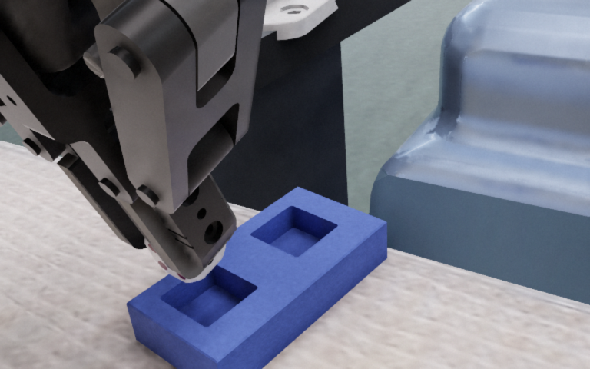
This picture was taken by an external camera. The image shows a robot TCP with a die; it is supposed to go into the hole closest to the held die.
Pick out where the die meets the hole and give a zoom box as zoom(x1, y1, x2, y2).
zoom(110, 189, 290, 369)
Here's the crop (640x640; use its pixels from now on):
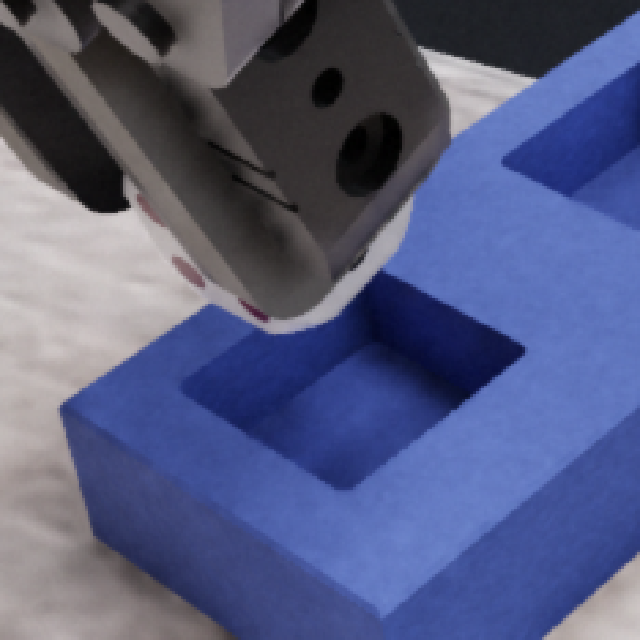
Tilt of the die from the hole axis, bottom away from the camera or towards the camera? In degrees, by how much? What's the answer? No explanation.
away, 9 degrees
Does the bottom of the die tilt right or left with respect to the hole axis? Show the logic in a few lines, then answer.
Bottom at (303, 252)
10 mm back along its center line: (261, 173)
If it were straight, that would be at (283, 155)
The difference has a component of 25.1 px left
At about 12.49 px/mm, that's 25.1 / 12.49 = 2.0 mm
Its back end leans asin(2.0 / 10) = 12° that way, so its bottom points right
Final answer: right
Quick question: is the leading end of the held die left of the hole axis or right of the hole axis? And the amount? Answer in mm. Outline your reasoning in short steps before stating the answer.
Bottom at (303, 252), hole at (352, 368)
Gap along the axis ≈ 11.2 mm
Pushed straight in, it lands at (323, 354)
Its miss has a component of 25.9 px left
Scale that way ≈ 11.82 px/mm
Offset = 25.9 / 11.82 = 2.2 mm
Final answer: left, 2.2 mm
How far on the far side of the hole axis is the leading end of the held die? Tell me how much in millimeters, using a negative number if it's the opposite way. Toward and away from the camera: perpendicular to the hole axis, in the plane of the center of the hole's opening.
2.6
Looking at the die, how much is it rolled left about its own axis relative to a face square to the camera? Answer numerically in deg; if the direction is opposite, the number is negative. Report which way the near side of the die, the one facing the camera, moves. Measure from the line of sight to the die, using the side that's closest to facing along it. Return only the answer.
-26
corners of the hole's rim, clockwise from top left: (172, 387), (359, 257), (532, 349), (344, 495)
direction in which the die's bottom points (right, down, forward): [0.24, 0.71, 0.66]
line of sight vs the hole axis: 50 degrees
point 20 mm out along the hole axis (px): (316, 179)
